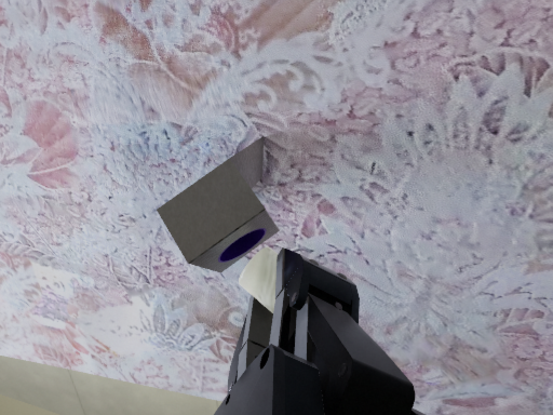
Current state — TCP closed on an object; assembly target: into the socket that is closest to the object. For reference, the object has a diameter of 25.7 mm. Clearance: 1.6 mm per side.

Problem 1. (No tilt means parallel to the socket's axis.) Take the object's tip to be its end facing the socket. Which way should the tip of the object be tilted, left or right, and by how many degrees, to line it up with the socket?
Right, 16 degrees

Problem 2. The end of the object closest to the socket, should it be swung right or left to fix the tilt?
It should be swung right.

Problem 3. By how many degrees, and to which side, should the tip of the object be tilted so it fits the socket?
16° to the right

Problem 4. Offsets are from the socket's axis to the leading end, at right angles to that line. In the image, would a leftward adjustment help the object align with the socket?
No

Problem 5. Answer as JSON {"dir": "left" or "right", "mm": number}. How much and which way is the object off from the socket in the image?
{"dir": "left", "mm": 0.9}
